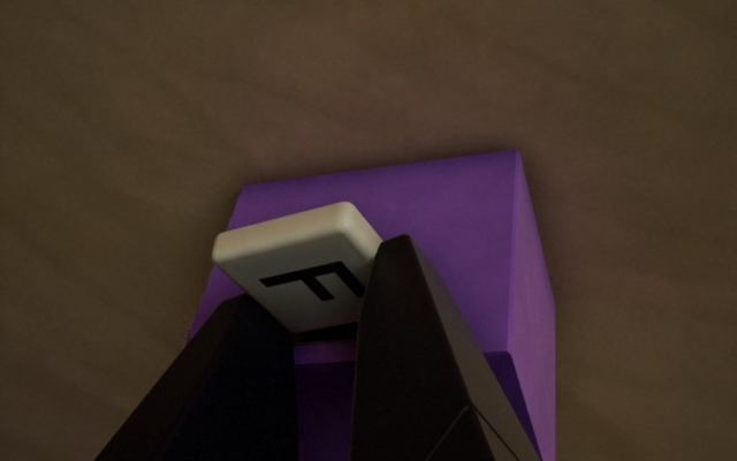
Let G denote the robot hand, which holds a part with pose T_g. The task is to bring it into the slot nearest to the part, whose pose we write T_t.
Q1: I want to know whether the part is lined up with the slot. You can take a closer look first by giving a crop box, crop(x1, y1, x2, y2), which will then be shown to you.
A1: crop(220, 120, 470, 370)
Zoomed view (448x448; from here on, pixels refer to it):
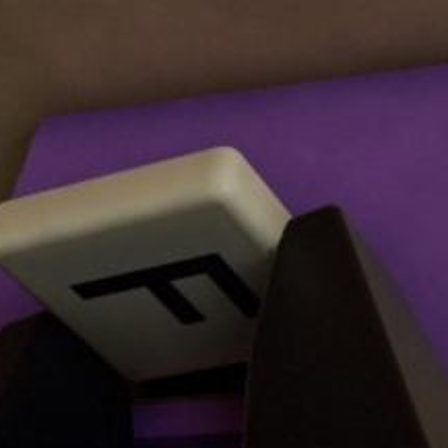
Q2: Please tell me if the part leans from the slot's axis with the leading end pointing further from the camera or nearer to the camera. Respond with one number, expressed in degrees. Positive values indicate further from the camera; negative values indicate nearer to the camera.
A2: 3
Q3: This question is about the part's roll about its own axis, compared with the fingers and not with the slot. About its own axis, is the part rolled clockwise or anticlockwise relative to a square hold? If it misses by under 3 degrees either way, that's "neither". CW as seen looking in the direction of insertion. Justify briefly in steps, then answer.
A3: Across its leading end, its midline runs from [129, 364] to [361, 319]
Square in the fingers, that would run from [128, 381] to [360, 302]
So it's rolled about 9° clockwise
Final answer: Clockwise
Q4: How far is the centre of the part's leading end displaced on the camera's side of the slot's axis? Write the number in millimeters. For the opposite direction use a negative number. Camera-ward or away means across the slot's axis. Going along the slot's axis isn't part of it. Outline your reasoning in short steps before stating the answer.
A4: Leading end at [241, 342], slot at [250, 365]
Gap along the axis ≈ 2.9 mm
Pushed straight in, it lands at [253, 368]
Its miss has a component of 4.6 px nearer to the camera
Scale that way ≈ 10.04 px/mm
Offset = 4.6 / 10.04 = 0.5 mm
Final answer: 0.5
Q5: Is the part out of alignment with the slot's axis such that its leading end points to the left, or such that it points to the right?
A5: Right
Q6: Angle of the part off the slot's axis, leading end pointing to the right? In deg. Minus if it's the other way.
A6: 13
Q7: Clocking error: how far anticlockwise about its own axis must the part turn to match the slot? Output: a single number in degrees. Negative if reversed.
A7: 0
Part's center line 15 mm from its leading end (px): [130, 227]
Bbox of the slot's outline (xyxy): [120, 328, 384, 400]
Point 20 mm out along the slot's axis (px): [158, 166]
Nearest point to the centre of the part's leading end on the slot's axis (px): [238, 339]
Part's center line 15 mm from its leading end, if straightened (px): [172, 193]
